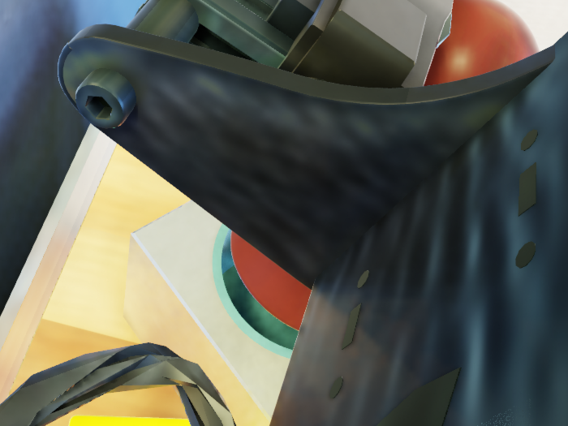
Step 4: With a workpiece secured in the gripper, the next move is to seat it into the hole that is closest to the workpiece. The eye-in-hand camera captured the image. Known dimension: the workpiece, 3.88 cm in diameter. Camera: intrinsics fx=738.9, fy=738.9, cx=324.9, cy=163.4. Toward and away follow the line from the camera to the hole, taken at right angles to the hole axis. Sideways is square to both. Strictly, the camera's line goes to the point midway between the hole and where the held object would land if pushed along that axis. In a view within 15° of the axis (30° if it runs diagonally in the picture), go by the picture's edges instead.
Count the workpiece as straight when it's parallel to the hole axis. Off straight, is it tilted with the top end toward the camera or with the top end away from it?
Top away
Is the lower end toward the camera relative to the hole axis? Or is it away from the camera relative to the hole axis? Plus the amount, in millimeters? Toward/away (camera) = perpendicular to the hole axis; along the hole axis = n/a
5.8 mm toward
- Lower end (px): (308, 265)
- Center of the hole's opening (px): (310, 265)
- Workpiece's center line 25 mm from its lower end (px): (365, 193)
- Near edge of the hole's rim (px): (269, 340)
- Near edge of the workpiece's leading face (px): (280, 324)
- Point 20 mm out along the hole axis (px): (332, 226)
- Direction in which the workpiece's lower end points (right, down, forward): [-0.48, 0.67, 0.56]
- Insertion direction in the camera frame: [-0.25, 0.54, 0.80]
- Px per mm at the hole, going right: 4.2
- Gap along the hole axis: 10.0 mm
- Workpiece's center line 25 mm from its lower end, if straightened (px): (338, 211)
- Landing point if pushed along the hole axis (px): (298, 284)
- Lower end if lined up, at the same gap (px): (321, 247)
